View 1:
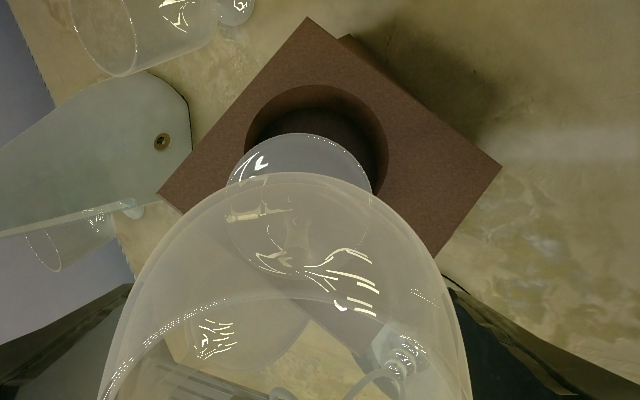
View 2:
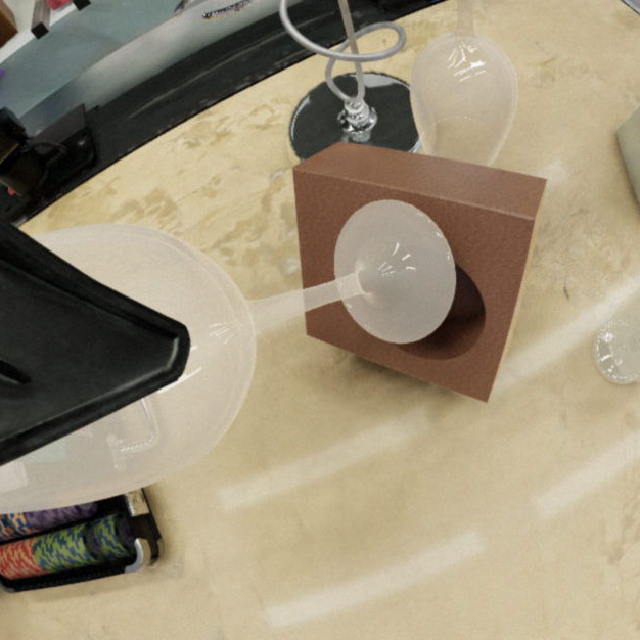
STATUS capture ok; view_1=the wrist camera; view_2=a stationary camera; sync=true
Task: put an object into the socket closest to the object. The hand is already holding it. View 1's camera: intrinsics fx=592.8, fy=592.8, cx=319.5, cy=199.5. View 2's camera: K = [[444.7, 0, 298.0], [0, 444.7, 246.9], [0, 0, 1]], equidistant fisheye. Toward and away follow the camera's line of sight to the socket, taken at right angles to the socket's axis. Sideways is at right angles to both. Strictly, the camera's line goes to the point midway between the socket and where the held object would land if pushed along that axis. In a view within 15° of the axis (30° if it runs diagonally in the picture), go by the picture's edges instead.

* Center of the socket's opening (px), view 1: x=316, y=154
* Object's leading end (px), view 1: x=298, y=207
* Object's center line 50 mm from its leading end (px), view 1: x=297, y=234
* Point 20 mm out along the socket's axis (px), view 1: x=318, y=145
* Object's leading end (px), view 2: x=392, y=272
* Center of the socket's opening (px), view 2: x=420, y=307
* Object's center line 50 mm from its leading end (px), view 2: x=324, y=293
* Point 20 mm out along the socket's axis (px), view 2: x=405, y=328
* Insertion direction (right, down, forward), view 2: [0.57, -0.45, 0.68]
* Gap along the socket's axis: 16.3 mm
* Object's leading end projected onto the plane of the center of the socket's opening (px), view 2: x=405, y=257
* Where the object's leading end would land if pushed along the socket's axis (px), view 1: x=298, y=211
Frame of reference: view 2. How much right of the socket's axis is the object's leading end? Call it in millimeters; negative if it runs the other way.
-22.7
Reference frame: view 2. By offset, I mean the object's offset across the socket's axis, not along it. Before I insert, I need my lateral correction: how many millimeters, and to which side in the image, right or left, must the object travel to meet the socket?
22.7 mm, right
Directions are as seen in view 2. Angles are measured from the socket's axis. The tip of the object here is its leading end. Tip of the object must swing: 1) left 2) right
1
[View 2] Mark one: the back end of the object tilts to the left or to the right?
left
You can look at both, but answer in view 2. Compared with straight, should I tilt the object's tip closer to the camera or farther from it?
Closer to the camera.
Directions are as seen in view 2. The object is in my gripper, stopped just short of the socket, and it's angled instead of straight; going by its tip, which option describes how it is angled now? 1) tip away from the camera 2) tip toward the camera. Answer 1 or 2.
1
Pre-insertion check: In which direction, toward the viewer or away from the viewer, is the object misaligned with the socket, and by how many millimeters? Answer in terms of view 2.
Toward the viewer, 21.5 mm
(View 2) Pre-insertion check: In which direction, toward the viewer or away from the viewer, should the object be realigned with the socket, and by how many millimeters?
Away from the viewer, 21.5 mm
